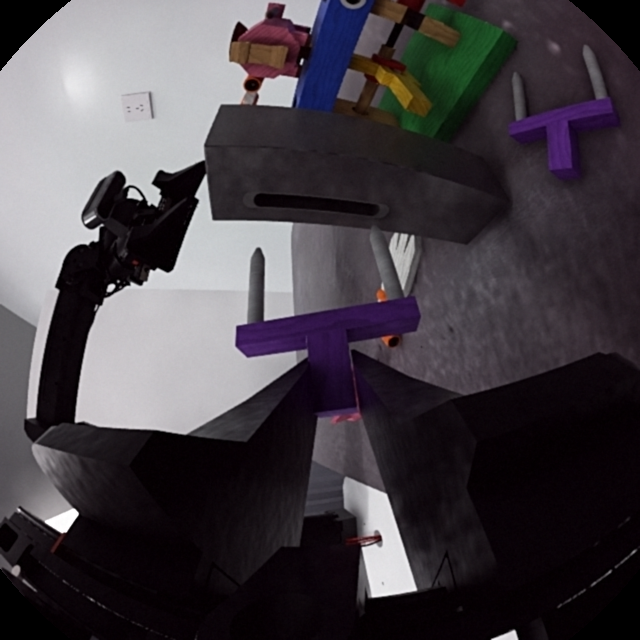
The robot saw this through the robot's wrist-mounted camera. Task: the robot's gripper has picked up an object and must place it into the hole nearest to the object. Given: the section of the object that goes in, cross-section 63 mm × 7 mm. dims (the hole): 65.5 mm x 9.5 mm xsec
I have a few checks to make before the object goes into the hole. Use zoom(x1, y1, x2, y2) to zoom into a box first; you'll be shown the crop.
zoom(70, 80, 430, 440)
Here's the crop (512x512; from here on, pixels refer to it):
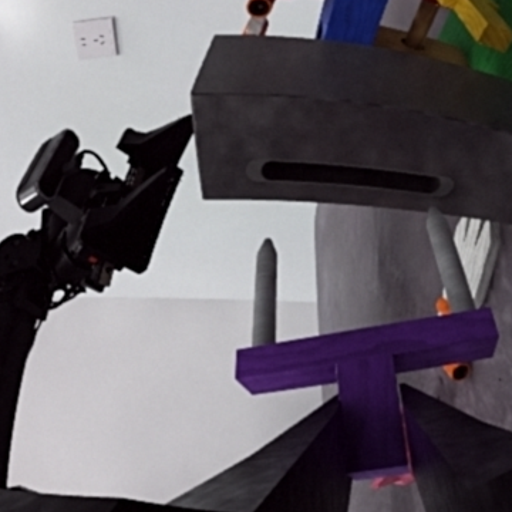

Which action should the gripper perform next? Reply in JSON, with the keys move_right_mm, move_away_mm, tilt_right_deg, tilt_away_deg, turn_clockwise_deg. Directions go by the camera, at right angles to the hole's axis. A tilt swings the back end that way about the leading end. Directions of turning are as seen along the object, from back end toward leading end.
{"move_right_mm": 3.6, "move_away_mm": -2.4, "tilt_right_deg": -1, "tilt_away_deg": 8, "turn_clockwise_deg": 21}
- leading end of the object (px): (348, 223)
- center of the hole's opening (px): (354, 176)
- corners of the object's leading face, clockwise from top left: (261, 237), (437, 204), (437, 212), (264, 244)
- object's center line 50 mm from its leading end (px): (365, 359)
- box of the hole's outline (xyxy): [260, 160, 444, 194]
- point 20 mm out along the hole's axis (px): (359, 219)
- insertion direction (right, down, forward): [-0.08, -0.93, 0.36]
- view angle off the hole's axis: 45 degrees
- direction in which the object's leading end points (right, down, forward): [-0.10, -0.87, 0.48]
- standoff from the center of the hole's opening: 19.2 mm
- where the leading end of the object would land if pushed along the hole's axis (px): (345, 182)
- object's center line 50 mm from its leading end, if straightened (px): (362, 368)
